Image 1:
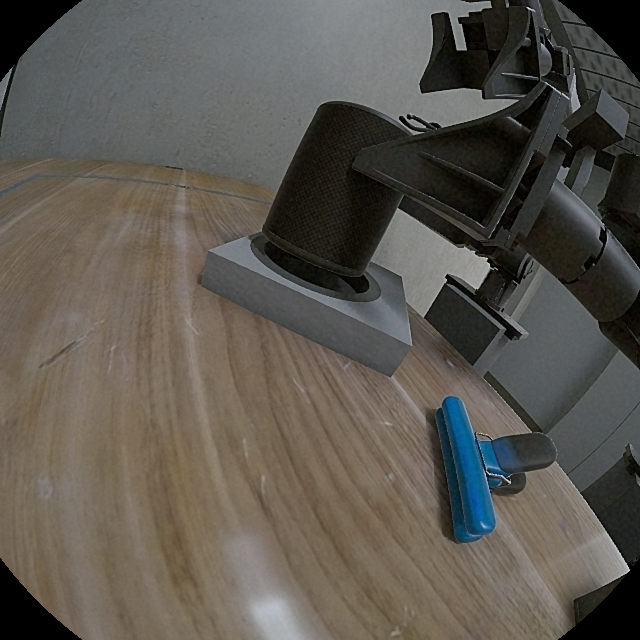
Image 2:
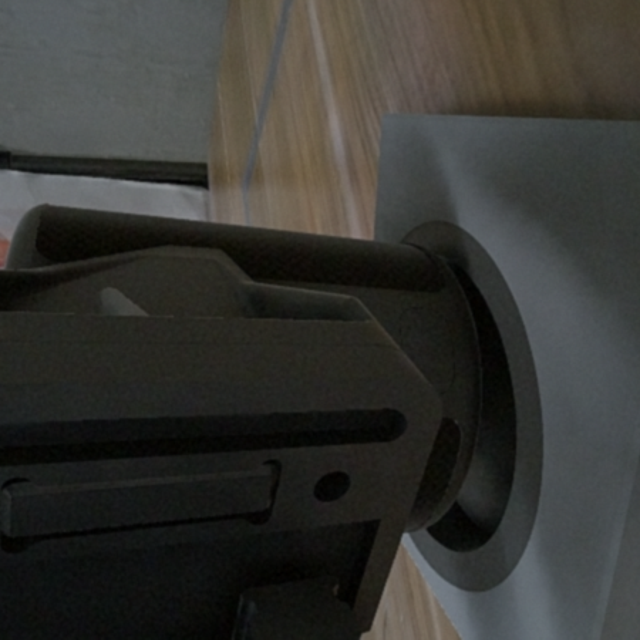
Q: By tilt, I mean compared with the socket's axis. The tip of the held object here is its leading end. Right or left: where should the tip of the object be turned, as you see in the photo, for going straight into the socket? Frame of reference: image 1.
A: right

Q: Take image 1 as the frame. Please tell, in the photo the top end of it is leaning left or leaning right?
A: right

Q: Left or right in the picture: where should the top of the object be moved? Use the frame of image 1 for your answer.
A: Left

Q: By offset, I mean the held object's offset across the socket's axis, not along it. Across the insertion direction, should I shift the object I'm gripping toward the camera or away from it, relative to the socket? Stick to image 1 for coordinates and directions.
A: I should shift it toward the camera.

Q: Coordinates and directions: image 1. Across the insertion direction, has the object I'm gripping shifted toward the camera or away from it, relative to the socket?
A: It has shifted away from the camera.

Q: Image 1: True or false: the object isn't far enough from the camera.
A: False

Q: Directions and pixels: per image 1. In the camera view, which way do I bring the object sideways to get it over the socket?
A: To the right

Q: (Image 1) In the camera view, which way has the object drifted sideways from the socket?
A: To the left

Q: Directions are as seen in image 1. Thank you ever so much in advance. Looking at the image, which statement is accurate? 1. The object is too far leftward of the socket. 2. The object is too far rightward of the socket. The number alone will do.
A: 1

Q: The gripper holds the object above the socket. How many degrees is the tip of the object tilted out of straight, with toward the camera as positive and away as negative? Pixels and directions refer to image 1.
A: +6.3°

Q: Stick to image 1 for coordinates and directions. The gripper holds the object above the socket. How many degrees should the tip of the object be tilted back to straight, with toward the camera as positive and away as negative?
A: -6.3°
